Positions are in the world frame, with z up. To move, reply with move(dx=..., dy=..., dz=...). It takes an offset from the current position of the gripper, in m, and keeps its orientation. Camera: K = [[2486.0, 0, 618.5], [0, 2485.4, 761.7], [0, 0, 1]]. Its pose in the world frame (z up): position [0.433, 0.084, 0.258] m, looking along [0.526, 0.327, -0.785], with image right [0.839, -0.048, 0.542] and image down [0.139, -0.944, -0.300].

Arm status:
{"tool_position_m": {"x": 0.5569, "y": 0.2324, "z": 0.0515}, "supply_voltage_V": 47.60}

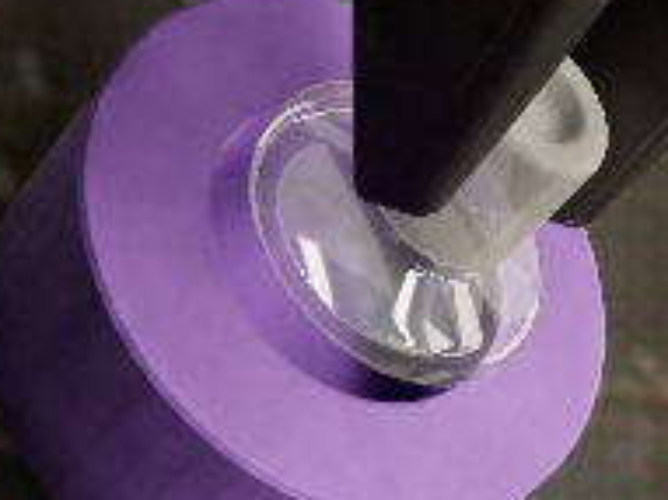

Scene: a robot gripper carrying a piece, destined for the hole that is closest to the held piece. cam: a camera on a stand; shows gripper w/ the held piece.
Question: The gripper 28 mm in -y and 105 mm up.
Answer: move(dx=0.0000, dy=-0.0280, dz=0.1050)

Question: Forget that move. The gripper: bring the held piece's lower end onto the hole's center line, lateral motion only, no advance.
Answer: move(dx=-0.0011, dy=0.0013, dz=0.0000)
